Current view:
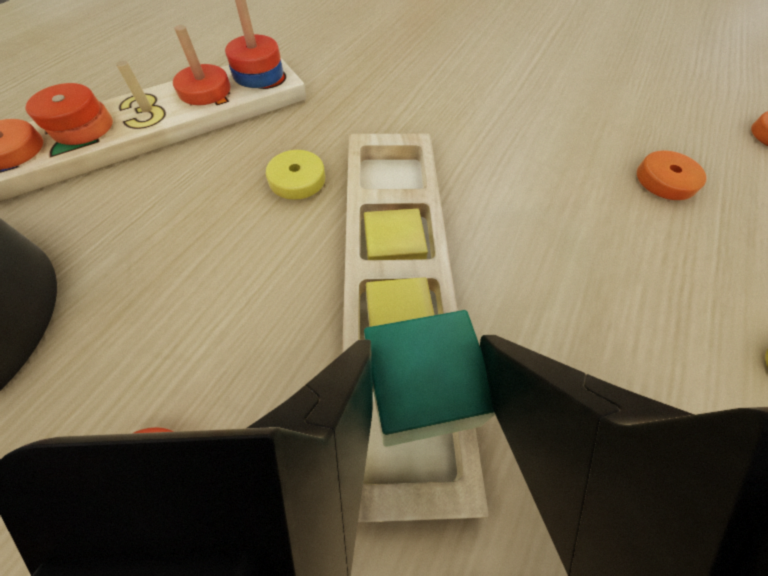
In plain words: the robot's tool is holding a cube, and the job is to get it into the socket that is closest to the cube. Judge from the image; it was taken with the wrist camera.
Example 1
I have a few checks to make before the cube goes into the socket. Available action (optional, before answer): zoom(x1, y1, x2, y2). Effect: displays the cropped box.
zoom(310, 300, 560, 550)
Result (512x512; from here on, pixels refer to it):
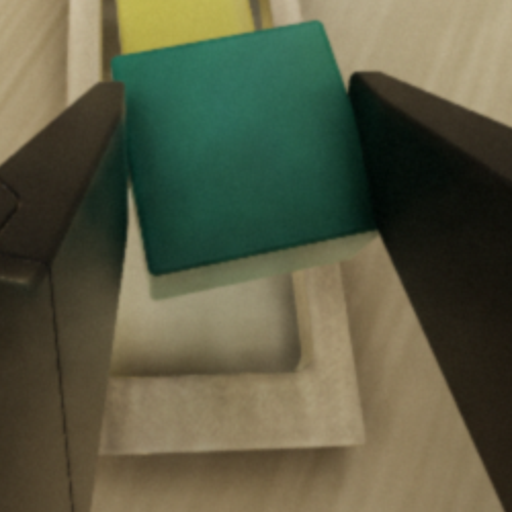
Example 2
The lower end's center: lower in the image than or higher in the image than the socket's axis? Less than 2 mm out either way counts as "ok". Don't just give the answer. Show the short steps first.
Lower end at (229, 182), socket at (200, 260)
Gap along the axis ≈ 25.4 mm
Pushed straight in, it lands at (215, 217)
Its miss has a component of 43.4 px up in the image
Scale that way ≈ 5.29 px/mm
Offset = 43.4 / 5.29 = 8.2 mm
So: Higher
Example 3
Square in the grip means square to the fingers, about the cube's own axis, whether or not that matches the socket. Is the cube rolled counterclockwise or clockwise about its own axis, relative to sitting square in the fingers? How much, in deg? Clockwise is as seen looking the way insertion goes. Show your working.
Across its lower end, its midline runs from (132, 202) to (323, 163)
Square in the fingers, that would run from (130, 186) to (327, 178)
So it's rolled about 9° counterclockwise
So: Counterclockwise, 9°
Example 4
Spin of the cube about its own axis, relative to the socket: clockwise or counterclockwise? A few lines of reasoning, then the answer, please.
Across its lower end, its midline runs from (132, 202) to (323, 163)
Matched to the socket, that would run from (130, 185) to (327, 179)
So it's rolled about 9° counterclockwise
So: Counterclockwise
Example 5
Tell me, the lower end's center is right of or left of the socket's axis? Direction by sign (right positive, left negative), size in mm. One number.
+3.3
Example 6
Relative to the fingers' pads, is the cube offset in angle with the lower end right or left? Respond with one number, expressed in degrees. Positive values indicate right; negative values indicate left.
0
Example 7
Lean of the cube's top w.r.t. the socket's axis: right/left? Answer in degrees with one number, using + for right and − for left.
-1
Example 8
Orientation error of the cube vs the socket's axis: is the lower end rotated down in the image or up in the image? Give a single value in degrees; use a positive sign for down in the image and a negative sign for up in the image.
0
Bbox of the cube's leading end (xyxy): [116, 79, 354, 303]
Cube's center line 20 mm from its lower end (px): (240, 144)
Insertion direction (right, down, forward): [-0.02, 0.51, 0.86]
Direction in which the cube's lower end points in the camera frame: [0.00, 0.52, 0.86]
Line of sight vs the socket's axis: 11°
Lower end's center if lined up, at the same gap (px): (211, 232)
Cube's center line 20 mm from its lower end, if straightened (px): (243, 145)
